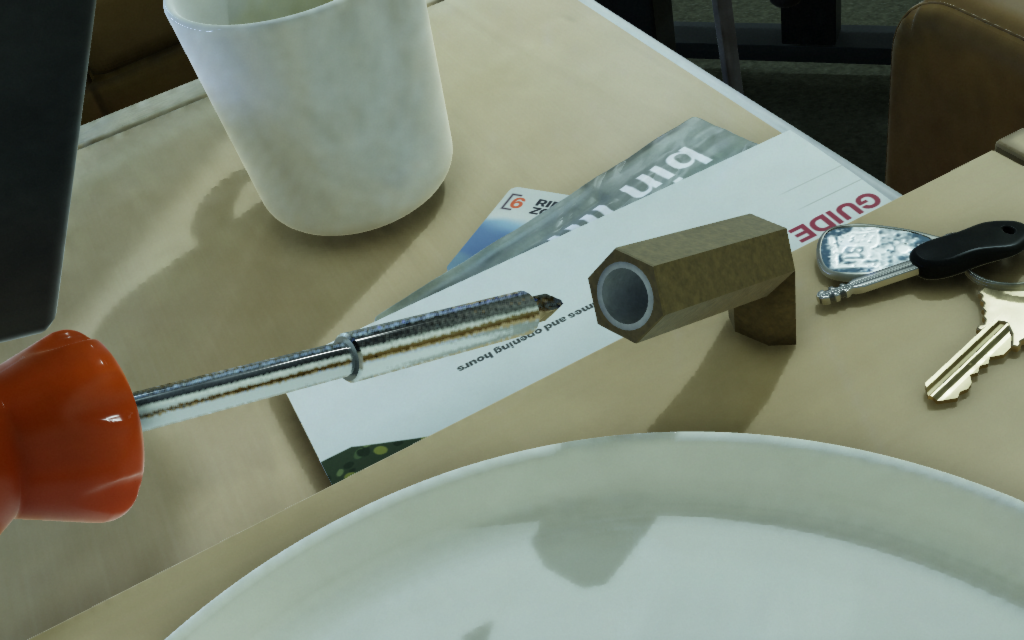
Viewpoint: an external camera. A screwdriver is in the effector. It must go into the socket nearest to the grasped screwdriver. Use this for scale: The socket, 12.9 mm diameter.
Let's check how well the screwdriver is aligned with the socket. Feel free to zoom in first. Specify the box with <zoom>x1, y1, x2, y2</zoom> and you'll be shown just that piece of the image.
<zoom>420, 130, 720, 430</zoom>
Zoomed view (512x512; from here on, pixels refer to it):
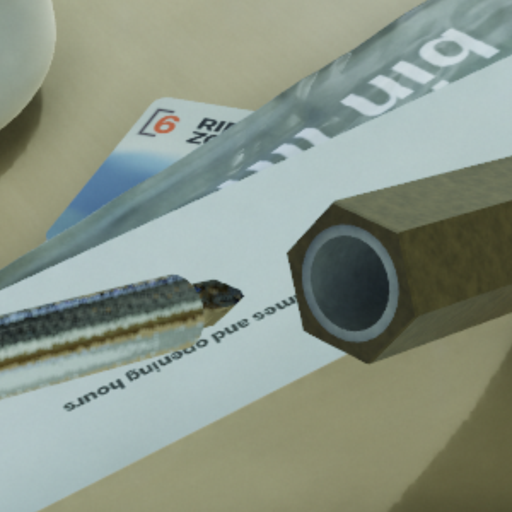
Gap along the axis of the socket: 16.4 mm
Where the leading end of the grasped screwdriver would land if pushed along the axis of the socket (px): (319, 272)
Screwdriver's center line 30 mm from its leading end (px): (65, 340)
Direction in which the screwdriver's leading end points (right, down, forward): [0.72, -0.19, 0.67]
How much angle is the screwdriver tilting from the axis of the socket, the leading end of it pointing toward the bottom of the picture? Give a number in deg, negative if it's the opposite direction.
+1
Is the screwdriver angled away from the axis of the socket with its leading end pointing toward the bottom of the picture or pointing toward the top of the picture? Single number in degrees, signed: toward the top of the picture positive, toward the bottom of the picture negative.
-1
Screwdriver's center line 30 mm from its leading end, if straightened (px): (77, 343)
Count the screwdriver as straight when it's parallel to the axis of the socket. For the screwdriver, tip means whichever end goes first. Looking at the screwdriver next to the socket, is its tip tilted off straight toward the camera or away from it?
Its tip is tilted off toward the camera.
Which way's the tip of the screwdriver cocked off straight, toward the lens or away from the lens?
Toward
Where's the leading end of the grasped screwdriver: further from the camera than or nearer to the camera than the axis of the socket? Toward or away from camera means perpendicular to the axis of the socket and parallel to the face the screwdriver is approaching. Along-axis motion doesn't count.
Further
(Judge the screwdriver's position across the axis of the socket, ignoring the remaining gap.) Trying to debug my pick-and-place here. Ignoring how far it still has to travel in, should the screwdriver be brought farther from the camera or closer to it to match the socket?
Closer
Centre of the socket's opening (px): (349, 283)
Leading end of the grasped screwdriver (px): (241, 295)
